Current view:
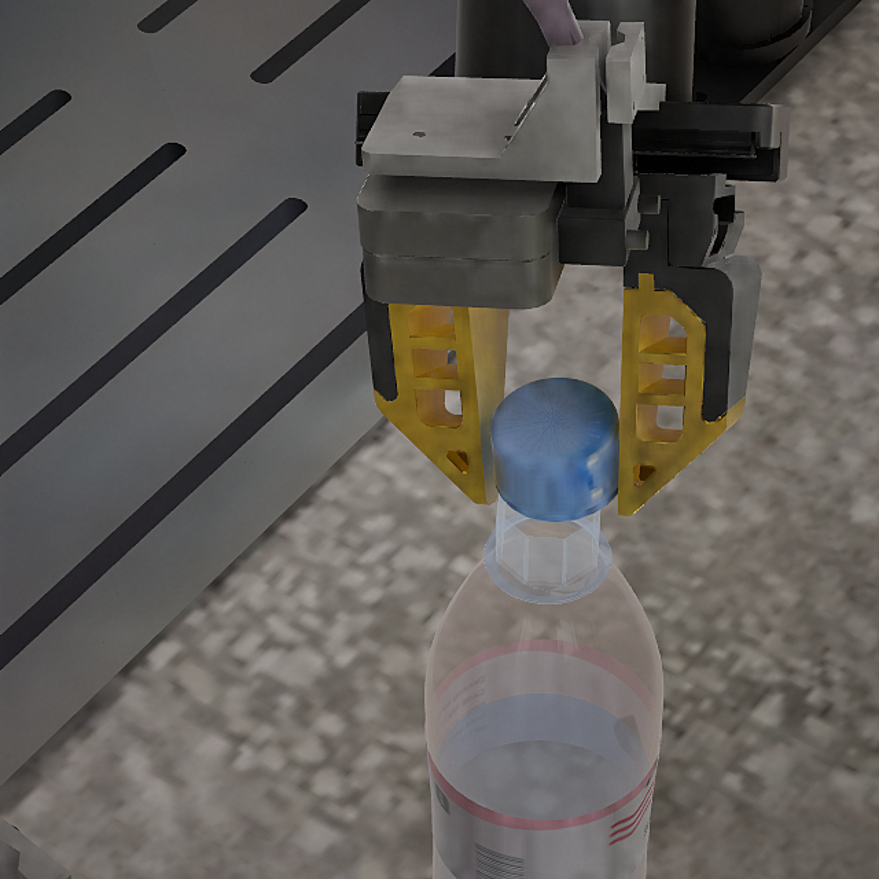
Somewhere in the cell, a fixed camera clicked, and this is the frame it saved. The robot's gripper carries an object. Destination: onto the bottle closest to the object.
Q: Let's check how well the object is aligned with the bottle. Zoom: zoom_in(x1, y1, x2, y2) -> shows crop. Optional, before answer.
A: zoom_in(460, 350, 700, 590)
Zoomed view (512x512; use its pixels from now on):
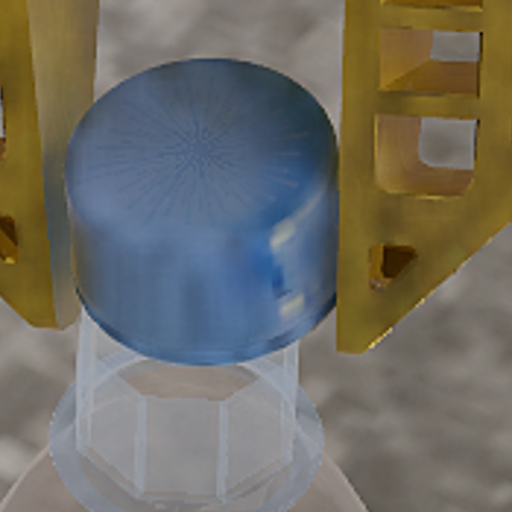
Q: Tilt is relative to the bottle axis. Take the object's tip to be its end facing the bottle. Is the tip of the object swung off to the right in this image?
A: Yes.
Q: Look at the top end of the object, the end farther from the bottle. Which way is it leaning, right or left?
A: Left
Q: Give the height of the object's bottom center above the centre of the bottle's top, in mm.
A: 6.0 mm
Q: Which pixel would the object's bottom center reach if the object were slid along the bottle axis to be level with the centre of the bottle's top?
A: (212, 301)
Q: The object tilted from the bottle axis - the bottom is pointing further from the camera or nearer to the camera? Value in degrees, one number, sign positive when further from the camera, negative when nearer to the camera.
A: +3.0
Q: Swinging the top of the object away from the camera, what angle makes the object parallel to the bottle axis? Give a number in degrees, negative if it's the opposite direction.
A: +3.0
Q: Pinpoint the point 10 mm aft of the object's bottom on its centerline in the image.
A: (206, 204)
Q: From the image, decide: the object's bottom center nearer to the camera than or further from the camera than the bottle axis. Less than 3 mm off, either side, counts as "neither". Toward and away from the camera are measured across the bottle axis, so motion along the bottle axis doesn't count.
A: further
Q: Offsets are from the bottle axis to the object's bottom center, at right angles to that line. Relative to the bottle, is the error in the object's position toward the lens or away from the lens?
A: Away from the lens
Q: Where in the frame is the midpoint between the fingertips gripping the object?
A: (208, 335)
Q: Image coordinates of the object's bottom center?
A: (214, 264)
